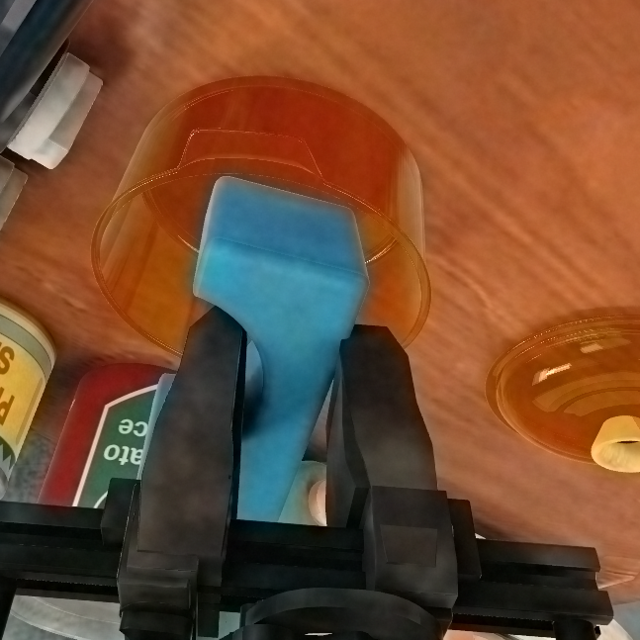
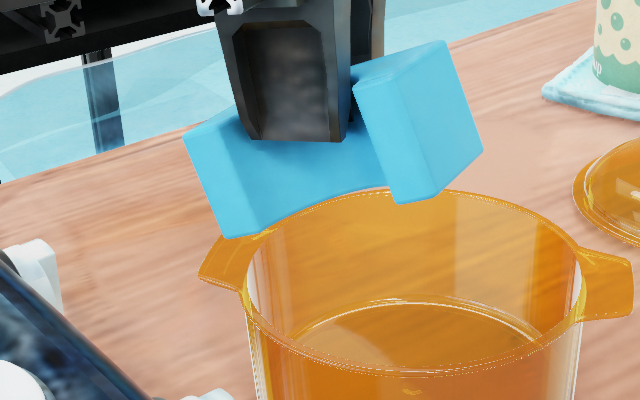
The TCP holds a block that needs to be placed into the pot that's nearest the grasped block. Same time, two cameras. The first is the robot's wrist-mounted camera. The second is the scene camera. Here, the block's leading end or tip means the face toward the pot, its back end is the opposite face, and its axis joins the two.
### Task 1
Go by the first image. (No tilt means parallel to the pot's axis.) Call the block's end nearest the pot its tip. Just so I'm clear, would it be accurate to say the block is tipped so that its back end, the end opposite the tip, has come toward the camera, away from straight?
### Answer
Yes
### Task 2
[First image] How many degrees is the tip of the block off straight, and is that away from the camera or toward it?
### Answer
22.2°, away from the camera
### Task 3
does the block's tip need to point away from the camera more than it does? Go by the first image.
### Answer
no
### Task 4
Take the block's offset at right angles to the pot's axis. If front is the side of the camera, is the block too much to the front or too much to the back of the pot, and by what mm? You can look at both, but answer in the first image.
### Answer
Too much to the front, 15.3 mm.
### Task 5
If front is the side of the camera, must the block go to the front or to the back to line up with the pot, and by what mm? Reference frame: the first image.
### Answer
To the back, 15.3 mm.
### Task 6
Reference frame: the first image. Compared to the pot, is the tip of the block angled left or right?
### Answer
Left.
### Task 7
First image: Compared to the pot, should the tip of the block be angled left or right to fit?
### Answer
Right.
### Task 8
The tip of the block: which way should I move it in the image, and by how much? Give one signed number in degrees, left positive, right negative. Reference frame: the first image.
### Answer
-4.8°
